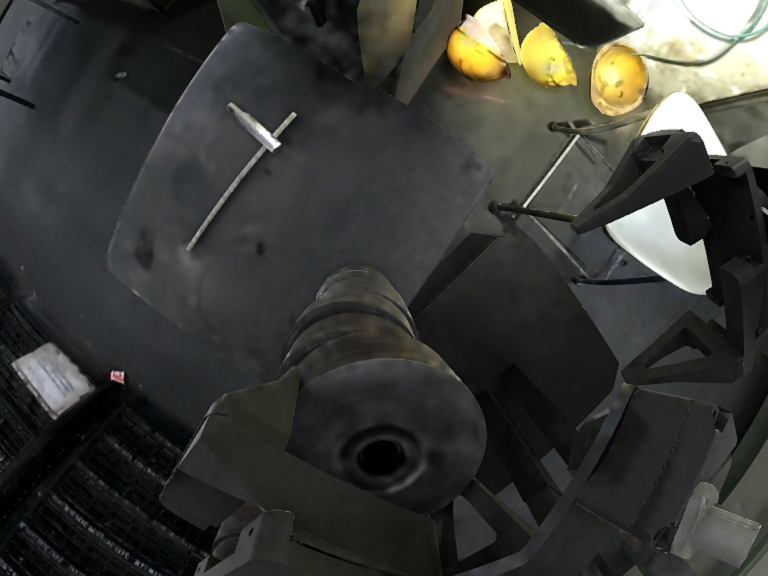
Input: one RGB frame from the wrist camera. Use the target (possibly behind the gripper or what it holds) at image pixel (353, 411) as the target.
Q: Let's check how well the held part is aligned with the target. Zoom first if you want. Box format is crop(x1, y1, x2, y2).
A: crop(220, 256, 540, 576)
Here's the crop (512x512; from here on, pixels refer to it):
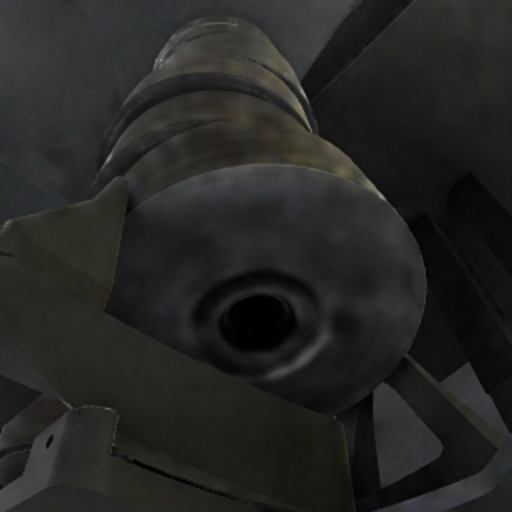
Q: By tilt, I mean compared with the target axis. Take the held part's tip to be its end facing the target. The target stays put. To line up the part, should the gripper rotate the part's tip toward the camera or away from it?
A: Rotate the tip 2° toward the camera.
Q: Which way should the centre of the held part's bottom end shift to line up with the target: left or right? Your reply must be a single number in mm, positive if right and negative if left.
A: -10.4
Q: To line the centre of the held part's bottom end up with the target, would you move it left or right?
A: Left
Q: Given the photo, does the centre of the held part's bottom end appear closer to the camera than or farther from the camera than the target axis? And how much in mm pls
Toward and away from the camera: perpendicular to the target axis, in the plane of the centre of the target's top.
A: Closer, 4.2 mm
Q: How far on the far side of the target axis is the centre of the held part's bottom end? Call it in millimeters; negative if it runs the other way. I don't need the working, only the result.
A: -4.2
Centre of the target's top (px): (213, 248)
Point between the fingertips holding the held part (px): (249, 275)
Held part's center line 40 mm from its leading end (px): (259, 327)
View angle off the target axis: 32°
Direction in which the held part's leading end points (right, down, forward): [-0.14, -0.15, 0.98]
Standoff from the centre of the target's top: 11.0 mm
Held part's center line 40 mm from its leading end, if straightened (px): (244, 332)
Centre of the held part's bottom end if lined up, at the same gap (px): (211, 265)
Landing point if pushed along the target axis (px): (242, 239)
